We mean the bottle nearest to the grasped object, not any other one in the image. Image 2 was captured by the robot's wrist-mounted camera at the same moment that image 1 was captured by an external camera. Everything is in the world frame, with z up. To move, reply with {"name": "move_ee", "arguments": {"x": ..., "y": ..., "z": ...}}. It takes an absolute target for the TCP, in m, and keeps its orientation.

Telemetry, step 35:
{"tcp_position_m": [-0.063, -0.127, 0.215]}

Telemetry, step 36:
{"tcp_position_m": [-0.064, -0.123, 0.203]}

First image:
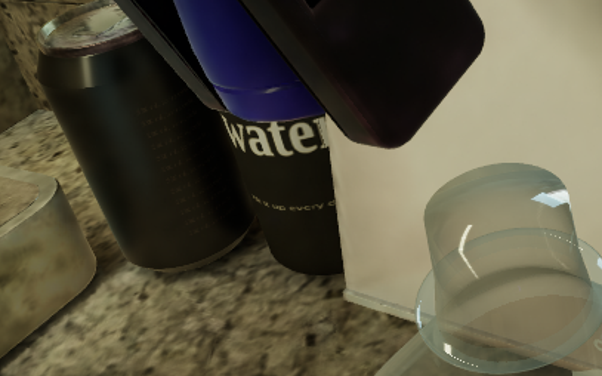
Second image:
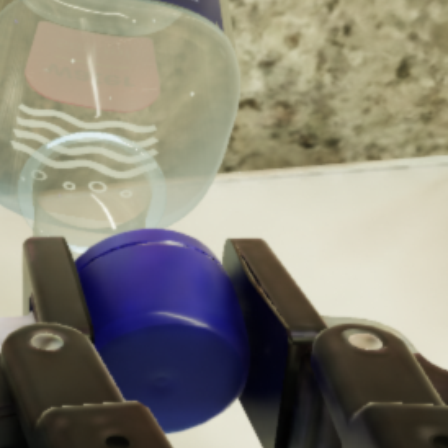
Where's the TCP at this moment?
[-0.064, -0.123, 0.203]
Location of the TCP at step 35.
[-0.063, -0.127, 0.215]
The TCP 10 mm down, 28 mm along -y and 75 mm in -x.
{"name": "move_ee", "arguments": {"x": -0.139, "y": -0.151, "z": 0.193}}
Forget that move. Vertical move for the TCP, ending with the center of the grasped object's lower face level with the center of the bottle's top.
{"name": "move_ee", "arguments": {"x": -0.064, "y": -0.123, "z": 0.173}}
